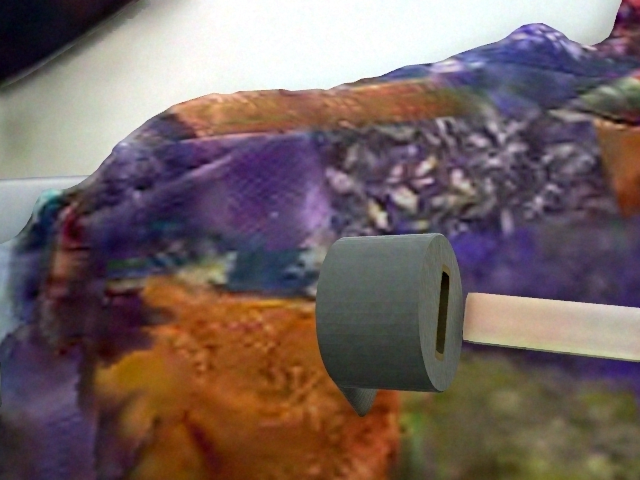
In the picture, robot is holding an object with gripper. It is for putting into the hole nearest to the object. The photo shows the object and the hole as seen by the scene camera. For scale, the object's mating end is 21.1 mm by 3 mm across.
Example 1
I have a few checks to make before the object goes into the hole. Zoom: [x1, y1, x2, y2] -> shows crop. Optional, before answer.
[310, 140, 640, 470]
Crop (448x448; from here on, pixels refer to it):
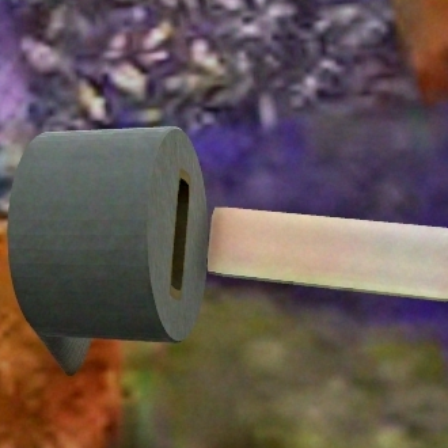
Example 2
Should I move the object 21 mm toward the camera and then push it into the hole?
Not yet. Tilt the object's back end 6° up in the image and 9° toward the camera, pivoting on its leading end. Roll it 20° counterclockwise, as seen from its back end. Then make that move, and push it straight in.
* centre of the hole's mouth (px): (180, 233)
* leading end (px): (208, 239)
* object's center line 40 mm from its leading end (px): (376, 256)
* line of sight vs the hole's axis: 74°
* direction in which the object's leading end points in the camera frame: [-0.95, -0.07, 0.30]
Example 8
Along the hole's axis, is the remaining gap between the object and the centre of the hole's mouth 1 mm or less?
yes
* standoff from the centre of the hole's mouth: 1 mm
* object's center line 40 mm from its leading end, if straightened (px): (375, 240)
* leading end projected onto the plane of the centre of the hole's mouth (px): (204, 239)
